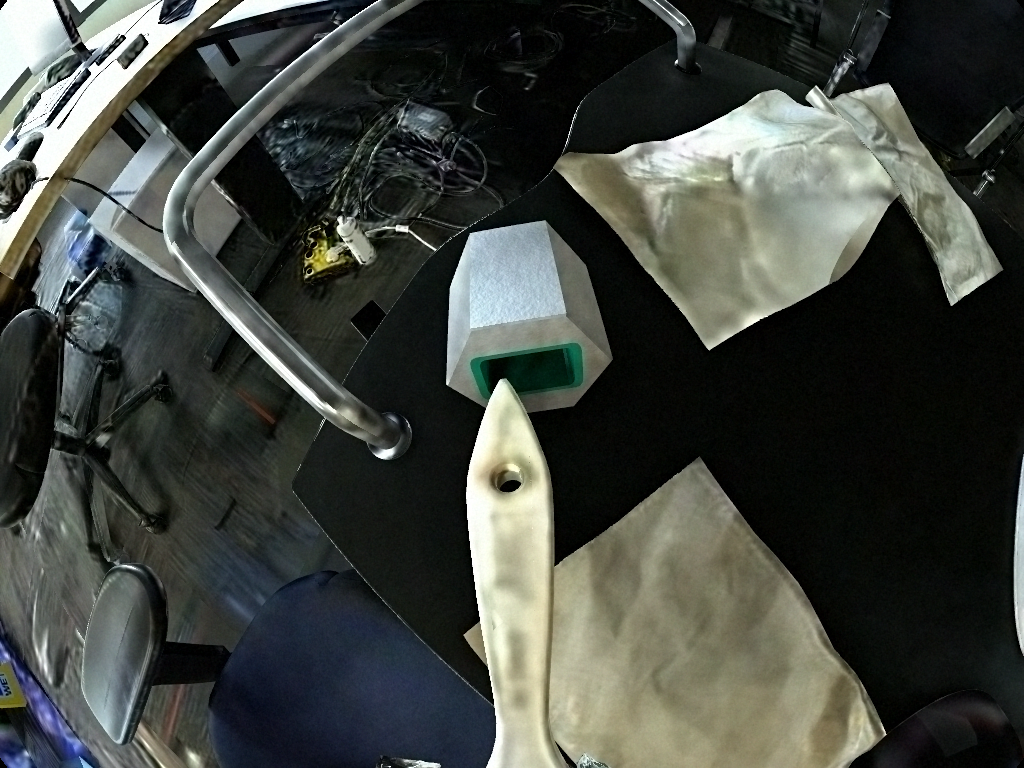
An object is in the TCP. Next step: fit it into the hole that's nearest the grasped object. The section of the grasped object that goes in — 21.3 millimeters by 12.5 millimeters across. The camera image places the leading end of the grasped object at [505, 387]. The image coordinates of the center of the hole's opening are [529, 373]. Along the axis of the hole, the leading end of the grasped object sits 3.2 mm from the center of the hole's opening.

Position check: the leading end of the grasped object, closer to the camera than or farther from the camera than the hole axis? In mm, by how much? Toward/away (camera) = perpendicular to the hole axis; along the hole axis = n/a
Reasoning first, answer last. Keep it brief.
Leading end at [505, 387], hole at [529, 373]
Gap along the axis ≈ 3.2 mm
Pushed straight in, it lands at [504, 378]
Its miss has a component of 3.1 px farther from the camera
Scale that way ≈ 2.1 px/mm
Offset = 3.1 / 2.1 = 1.5 mm
So: farther, 1.5 mm
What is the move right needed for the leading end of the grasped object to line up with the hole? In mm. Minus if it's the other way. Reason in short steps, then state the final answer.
Leading end at [505, 387], hole at [529, 373]
Gap along the axis ≈ 3.2 mm
Pushed straight in, it lands at [504, 378]
Its miss has a component of 24.8 px left
Scale that way ≈ 3.46 px/mm
Offset = 24.8 / 3.46 = 7.2 mm
So: 7.2
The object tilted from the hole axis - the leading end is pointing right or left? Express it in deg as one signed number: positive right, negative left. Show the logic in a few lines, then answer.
Leading end at [505, 387]
50 mm back along its center line: [516, 565]
If it were straight, that would be at [518, 562]
The difference has a component of 3.3 px left
At about 4.24 px/mm, that's 3.3 / 4.24 = 0.8 mm
Its rear end leans asin(0.8 / 50) = 1° that way, so its leading end points right
So: 1
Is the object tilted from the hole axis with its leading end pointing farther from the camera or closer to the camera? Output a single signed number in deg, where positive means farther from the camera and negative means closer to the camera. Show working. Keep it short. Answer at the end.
If it were straight, the object would be seen about 54° from end-on
It's seen about 59° from end-on
Its rear end leans 59 - 54 = 5° farther from the camera, so its leading end points closer to the camera
So: -5
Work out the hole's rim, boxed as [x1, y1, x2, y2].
[477, 346, 575, 396]
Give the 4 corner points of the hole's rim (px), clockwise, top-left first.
[477, 361], [572, 346], [575, 384], [490, 396]
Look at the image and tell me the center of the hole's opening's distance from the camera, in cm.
12.6 cm
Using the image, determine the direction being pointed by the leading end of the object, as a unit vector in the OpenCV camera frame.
[-0.06, -0.85, 0.52]
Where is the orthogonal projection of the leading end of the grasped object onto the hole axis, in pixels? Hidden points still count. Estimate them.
[530, 382]
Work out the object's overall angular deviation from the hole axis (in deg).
5°
